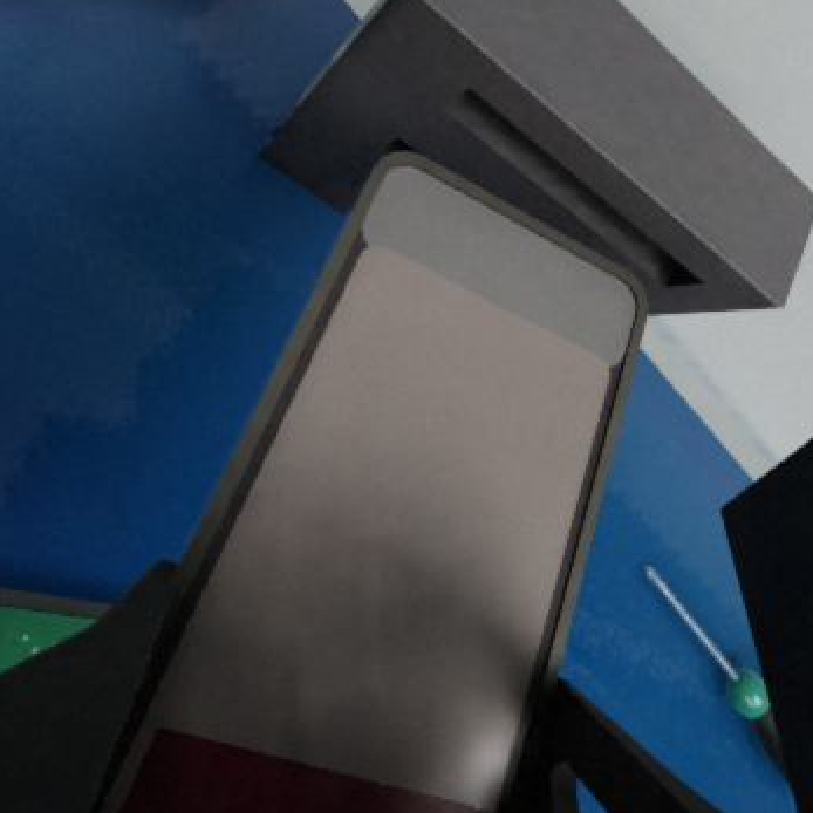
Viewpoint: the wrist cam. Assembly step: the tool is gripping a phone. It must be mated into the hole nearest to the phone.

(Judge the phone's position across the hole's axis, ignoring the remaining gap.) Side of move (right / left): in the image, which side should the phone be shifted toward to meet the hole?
Right

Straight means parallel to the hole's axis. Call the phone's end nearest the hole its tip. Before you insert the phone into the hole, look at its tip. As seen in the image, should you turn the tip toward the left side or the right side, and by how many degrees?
The right side, 8 degrees

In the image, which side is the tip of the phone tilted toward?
Left

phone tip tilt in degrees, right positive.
-8

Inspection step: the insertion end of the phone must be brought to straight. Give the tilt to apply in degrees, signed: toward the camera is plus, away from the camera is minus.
5°

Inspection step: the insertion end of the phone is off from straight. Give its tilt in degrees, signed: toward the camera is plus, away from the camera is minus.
-5°

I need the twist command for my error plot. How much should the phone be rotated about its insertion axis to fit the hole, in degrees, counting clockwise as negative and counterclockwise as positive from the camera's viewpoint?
-7°
